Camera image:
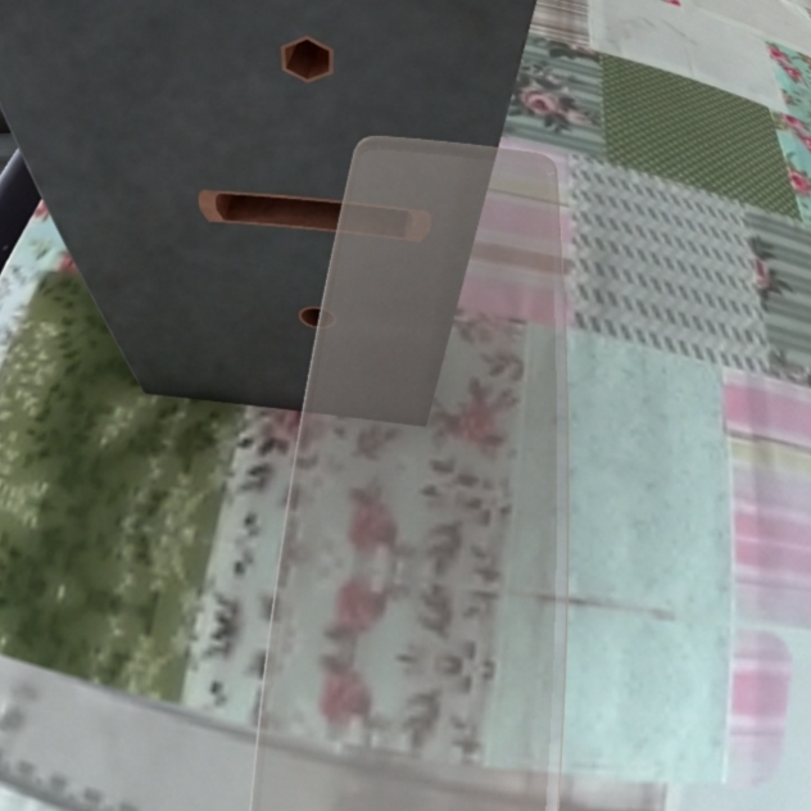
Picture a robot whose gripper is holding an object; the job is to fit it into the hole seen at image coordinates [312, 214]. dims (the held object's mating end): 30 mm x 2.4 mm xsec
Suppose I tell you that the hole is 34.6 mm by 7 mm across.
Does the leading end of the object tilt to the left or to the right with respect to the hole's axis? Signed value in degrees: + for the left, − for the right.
1
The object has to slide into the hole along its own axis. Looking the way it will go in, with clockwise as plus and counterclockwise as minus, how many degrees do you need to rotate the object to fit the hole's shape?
+3°
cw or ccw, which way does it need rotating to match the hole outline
cw
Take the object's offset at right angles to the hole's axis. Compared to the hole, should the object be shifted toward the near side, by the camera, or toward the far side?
Toward the far side, 21.6 mm.
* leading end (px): (457, 146)
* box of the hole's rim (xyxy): [215, 194, 412, 236]
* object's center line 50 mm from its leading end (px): (434, 457)
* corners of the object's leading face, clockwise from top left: (360, 132), (553, 152), (550, 164), (360, 144)
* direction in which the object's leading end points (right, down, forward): [0.08, -0.94, 0.34]
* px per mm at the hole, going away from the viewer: 3.8
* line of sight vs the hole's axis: 48°
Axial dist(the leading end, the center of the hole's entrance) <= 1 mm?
yes
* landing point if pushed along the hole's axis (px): (457, 144)
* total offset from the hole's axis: 29.8 mm
